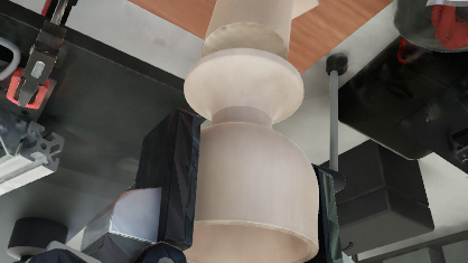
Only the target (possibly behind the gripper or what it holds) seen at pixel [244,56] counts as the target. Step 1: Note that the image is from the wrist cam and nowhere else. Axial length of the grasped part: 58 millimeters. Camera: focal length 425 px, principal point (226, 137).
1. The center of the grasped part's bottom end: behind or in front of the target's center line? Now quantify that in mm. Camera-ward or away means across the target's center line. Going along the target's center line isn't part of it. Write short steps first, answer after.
Leading end at (243, 86), target at (244, 56)
Gap along the axis ≈ 12.1 mm
Pushed straight on, it lands at (244, 61)
Its miss has a component of 4.3 px away from the viewer
Scale that way ≈ 1.94 px/mm
Offset = 4.3 / 1.94 = 2.2 mm
=> Behind, 2.2 mm
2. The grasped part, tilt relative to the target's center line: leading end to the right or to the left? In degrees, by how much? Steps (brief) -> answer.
Leading end at (243, 86)
50 mm back along its center line: (236, 224)
If it were straight, that would be at (242, 221)
The difference has a component of 6.4 px to the left
At about 3.48 px/mm, that's 6.4 / 3.48 = 1.8 mm
Its tail end leans asin(1.8 / 50) = 2° that way, so its leading end points to the right
=> Right, 2 deg
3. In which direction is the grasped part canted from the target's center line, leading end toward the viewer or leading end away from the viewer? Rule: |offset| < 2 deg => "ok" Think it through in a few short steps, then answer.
If it were straight, the grasped part would be seen about 50° from end-on
It's seen about 53° from end-on
Its tail end leans 53 - 50 = 3° away from the viewer, so its leading end points toward the viewer
=> Toward
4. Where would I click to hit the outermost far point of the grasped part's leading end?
(243, 118)
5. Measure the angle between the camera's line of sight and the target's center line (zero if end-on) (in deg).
46 deg
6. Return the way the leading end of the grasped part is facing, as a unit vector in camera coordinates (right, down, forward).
[0.06, -0.86, 0.50]
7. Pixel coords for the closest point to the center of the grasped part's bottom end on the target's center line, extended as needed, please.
(244, 82)
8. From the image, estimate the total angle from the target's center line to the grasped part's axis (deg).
4 deg
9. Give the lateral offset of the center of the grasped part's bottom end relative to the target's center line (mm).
2.2 mm
